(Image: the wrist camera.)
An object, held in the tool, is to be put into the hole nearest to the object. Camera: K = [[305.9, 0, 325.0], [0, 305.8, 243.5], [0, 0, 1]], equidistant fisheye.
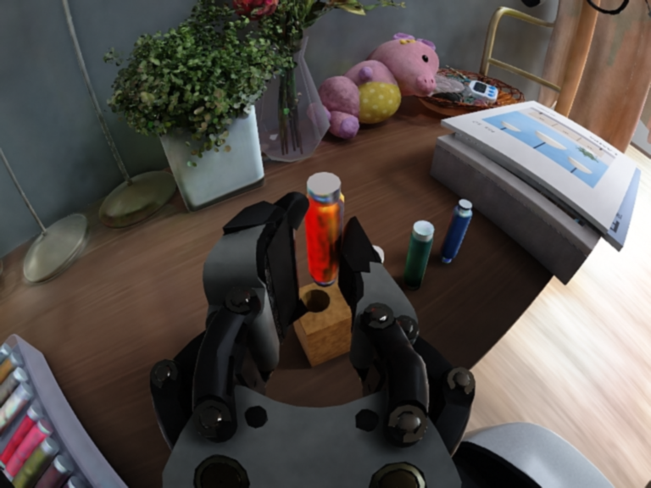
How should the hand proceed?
Swing the object's rear end 5.7° away from the viewer, pivoting on its bottom. Move the object 5.5 mm to the left. Then slide it straight in.
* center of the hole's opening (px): [316, 300]
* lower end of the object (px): [324, 277]
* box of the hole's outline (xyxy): [302, 289, 329, 312]
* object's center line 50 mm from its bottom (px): [324, 208]
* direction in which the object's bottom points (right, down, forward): [0.00, 0.62, 0.79]
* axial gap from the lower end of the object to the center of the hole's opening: 21.8 mm
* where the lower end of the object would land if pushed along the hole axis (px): [325, 300]
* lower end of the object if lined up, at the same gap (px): [314, 277]
